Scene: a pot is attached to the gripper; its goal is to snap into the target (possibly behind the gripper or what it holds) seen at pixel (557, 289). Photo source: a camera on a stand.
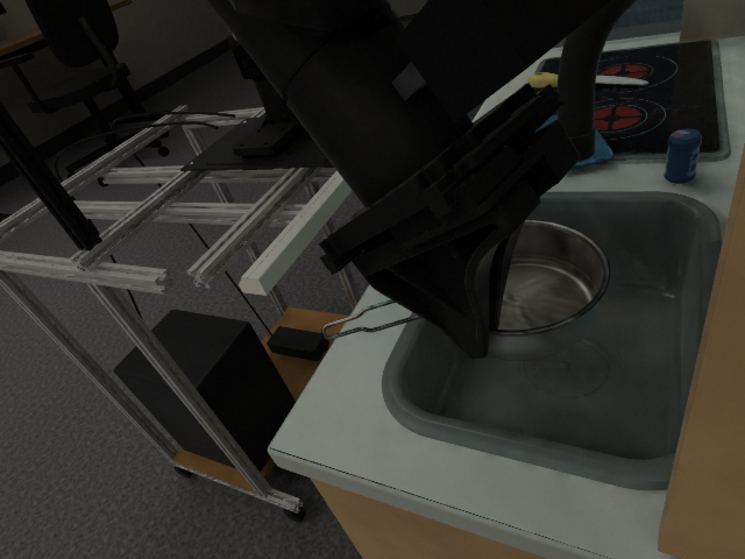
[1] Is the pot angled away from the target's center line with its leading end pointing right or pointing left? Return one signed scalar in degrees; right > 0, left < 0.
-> 0
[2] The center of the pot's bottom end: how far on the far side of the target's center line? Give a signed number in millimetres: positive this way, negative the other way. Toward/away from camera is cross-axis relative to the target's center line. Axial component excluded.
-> -32.8
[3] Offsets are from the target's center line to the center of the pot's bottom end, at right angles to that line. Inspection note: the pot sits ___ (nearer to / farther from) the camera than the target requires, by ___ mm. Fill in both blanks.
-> Nearer to, 32.8 mm
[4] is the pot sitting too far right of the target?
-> no
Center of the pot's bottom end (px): (518, 307)
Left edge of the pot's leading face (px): (447, 310)
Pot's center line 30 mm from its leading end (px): (514, 269)
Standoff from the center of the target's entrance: 17.0 mm
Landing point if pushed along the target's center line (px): (520, 327)
